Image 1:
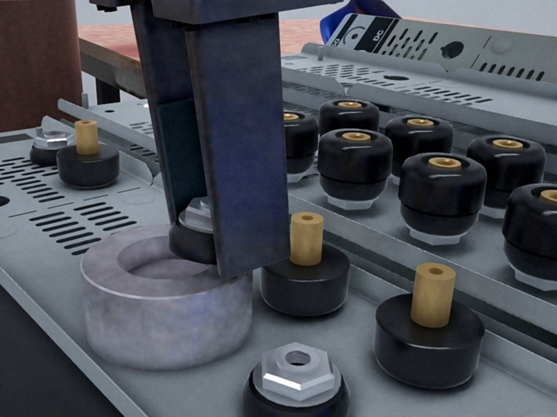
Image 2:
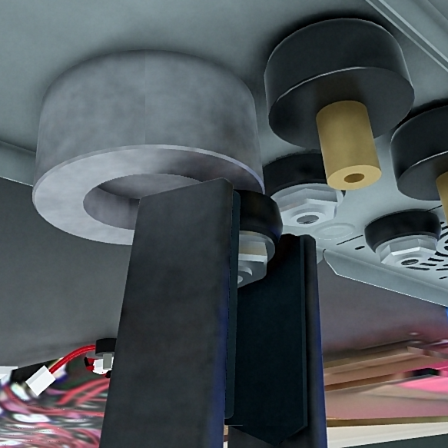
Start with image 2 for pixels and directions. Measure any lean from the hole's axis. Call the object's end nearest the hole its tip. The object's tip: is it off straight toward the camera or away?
Away, by 5°.
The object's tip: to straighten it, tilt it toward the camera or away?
Toward, by 5°.
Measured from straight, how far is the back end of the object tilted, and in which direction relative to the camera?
5°, toward the camera
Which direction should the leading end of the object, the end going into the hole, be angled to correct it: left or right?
right
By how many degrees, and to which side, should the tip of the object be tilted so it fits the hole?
4° to the right
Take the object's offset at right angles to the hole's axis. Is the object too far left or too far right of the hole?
right
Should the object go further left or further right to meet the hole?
left
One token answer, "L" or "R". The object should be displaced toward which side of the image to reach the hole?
L
